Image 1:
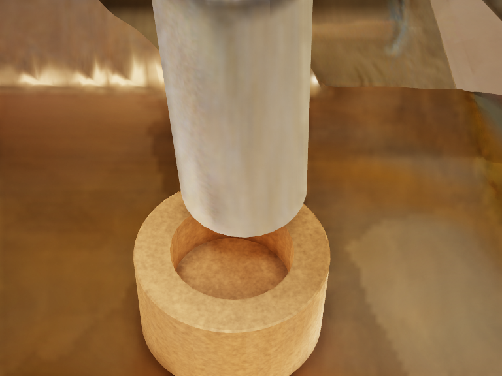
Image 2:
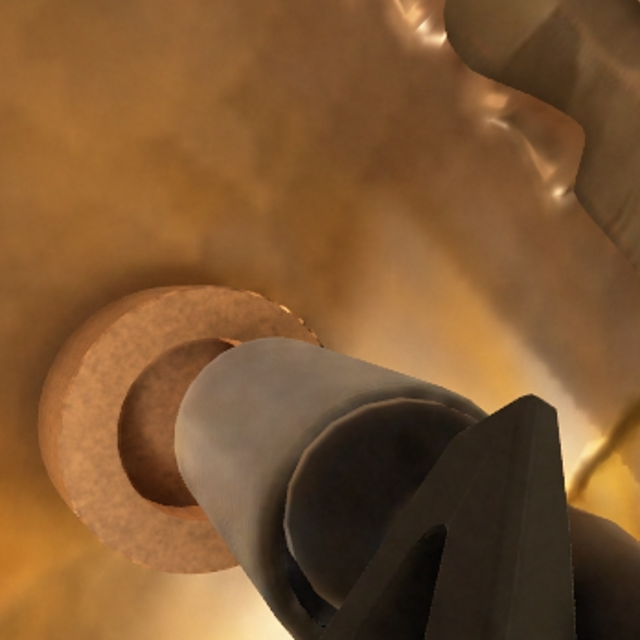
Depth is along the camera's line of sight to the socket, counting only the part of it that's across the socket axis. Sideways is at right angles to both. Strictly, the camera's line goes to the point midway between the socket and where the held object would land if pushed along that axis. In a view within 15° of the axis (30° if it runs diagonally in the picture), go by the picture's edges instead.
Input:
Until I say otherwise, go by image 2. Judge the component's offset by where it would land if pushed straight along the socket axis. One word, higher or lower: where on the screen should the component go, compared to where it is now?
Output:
lower
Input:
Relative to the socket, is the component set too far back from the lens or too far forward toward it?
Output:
Too far back from the lens, 5.6 mm.
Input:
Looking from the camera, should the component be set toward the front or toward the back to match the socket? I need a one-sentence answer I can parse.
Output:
It should be set toward the front.
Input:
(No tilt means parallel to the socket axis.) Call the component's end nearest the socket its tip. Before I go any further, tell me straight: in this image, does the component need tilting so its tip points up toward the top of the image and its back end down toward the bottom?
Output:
No
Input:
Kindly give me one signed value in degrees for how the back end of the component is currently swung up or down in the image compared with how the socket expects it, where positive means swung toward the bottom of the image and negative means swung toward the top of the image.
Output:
+5°
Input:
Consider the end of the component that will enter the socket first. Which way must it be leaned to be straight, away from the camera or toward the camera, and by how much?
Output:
Toward the camera, 3°
